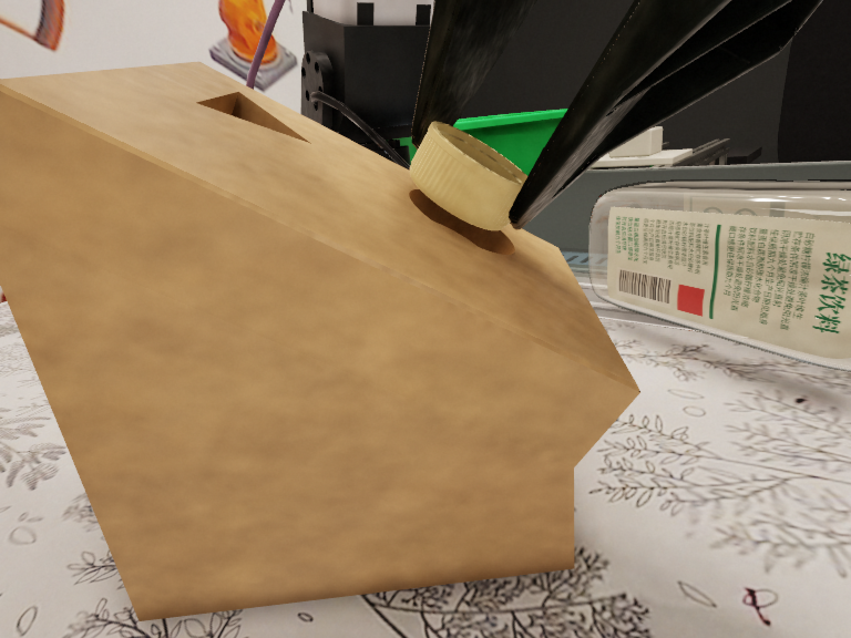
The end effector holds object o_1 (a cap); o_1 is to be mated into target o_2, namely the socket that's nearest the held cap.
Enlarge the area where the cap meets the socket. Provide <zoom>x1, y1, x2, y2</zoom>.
<zoom>310, 70, 580, 340</zoom>
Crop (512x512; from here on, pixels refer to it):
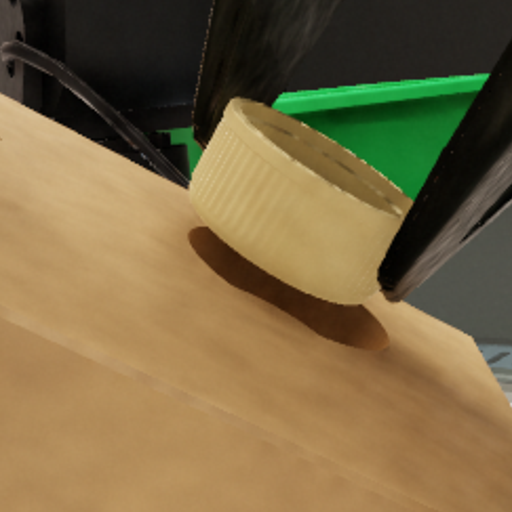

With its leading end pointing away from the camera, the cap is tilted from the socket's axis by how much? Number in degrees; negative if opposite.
2

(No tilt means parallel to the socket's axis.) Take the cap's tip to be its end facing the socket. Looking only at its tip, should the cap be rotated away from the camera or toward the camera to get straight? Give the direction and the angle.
Toward the camera, 2°

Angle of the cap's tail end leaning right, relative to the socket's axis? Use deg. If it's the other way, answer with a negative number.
3

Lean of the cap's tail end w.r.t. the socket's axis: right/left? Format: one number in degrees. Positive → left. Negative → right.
-3
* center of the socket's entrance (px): (290, 285)
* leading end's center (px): (278, 246)
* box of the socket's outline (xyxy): [188, 226, 388, 350]
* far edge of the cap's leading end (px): (291, 224)
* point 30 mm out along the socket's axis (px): (405, 83)
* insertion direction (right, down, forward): [-0.45, 0.78, 0.43]
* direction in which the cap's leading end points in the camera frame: [-0.49, 0.74, 0.46]
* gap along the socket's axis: 4 mm
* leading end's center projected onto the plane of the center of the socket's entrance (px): (264, 271)
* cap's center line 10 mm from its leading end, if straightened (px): (313, 180)
